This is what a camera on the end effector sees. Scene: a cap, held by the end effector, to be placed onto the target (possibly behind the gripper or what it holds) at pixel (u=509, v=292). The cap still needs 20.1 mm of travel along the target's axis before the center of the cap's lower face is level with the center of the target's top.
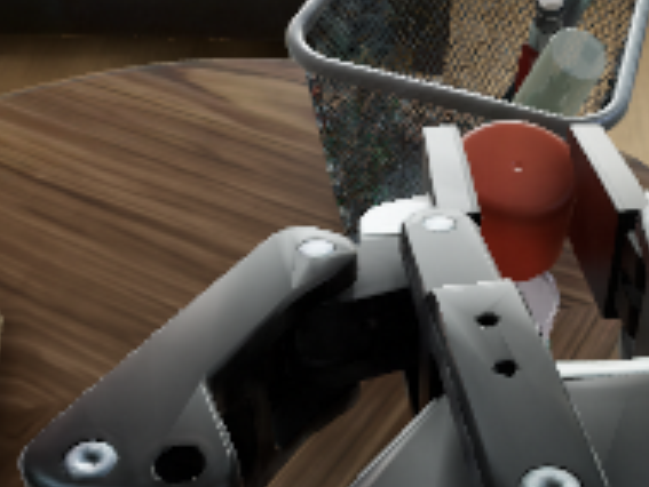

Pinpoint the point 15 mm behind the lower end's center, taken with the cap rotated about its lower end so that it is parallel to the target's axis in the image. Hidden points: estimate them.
[513, 183]
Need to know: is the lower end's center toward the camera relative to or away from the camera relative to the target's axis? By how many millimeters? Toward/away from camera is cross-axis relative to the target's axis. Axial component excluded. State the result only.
0.0 mm
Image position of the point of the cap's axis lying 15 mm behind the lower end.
[512, 186]
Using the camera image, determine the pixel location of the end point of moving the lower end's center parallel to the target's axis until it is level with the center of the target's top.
[491, 288]
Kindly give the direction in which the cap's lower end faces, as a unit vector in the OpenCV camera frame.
[0.01, 0.64, 0.77]
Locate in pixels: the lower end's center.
[503, 232]
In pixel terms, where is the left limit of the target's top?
[459, 281]
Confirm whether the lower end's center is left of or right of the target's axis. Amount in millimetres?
4.2 mm left
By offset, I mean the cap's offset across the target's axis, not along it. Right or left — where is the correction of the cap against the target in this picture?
Right
